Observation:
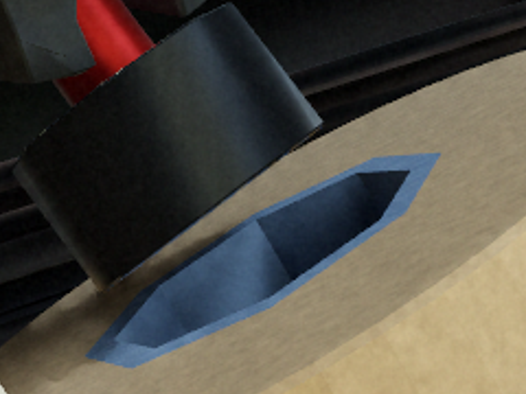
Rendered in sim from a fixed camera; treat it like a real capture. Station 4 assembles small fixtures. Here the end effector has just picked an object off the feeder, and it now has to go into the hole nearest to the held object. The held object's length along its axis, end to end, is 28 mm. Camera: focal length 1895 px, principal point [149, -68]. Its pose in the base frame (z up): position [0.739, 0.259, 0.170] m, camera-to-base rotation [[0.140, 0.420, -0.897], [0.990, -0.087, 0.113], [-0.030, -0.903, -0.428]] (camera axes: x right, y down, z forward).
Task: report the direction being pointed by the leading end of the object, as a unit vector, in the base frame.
[0.54, 0.51, -0.67]
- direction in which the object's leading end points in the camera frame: [0.60, 0.79, -0.14]

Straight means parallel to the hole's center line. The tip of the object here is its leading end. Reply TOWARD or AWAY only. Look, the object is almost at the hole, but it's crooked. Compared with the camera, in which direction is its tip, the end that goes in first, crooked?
TOWARD

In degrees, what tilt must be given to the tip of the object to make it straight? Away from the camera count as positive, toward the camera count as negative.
+10.6°

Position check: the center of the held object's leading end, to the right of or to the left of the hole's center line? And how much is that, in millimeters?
1.7 mm left

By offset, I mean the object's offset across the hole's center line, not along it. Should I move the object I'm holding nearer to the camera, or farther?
I should move it nearer.

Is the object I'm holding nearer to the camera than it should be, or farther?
It's farther than it should be.
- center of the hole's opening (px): [262, 255]
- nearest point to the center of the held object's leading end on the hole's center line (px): [237, 213]

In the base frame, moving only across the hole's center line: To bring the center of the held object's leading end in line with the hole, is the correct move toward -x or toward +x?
+x

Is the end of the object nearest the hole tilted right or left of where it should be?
right

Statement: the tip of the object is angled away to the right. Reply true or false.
true
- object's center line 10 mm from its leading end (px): [148, 122]
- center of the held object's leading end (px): [213, 209]

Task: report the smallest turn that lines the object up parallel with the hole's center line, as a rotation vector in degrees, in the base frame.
[-7, 10, 2]
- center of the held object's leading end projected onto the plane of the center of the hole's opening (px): [237, 250]

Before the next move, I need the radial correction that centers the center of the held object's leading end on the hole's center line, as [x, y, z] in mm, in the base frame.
[6.5, 1.1, 3.8]
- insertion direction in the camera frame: [0.50, 0.86, 0.04]
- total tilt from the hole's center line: 12.4 deg
